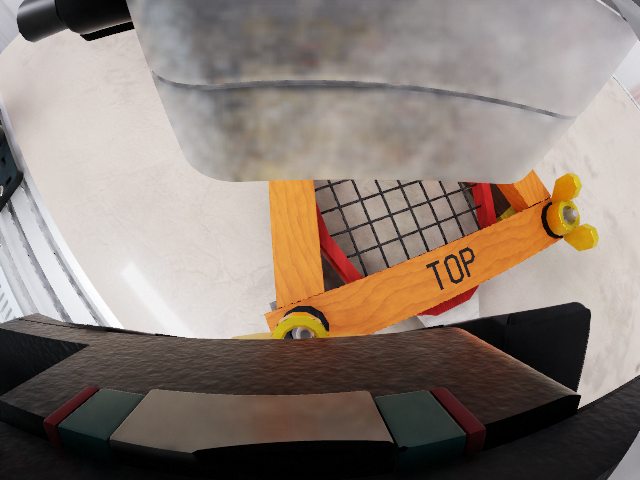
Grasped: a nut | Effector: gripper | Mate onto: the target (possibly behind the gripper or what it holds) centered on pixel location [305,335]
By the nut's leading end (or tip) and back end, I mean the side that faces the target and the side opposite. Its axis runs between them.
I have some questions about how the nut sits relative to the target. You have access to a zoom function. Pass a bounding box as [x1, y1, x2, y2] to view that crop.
[250, 280, 350, 380]
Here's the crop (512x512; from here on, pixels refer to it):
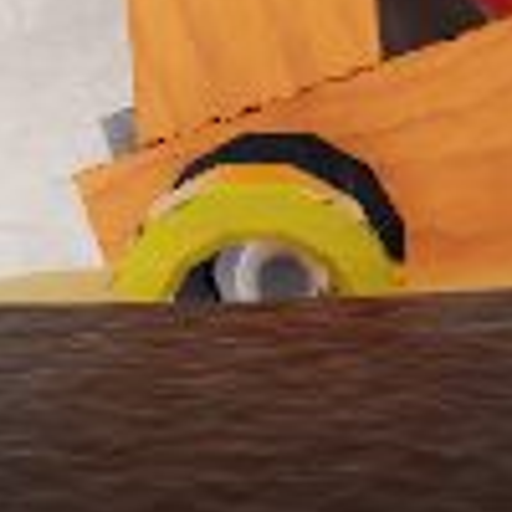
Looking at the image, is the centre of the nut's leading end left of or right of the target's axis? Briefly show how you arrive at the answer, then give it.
Leading end at (256, 299), target at (281, 281)
Gap along the axis ≈ 10.1 mm
Pushed straight on, it lands at (257, 286)
Its miss has a component of 24.7 px left
Scale that way ≈ 11.56 px/mm
Offset = 24.7 / 11.56 = 2.1 mm
Answer: Left
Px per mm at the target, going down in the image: 11.3
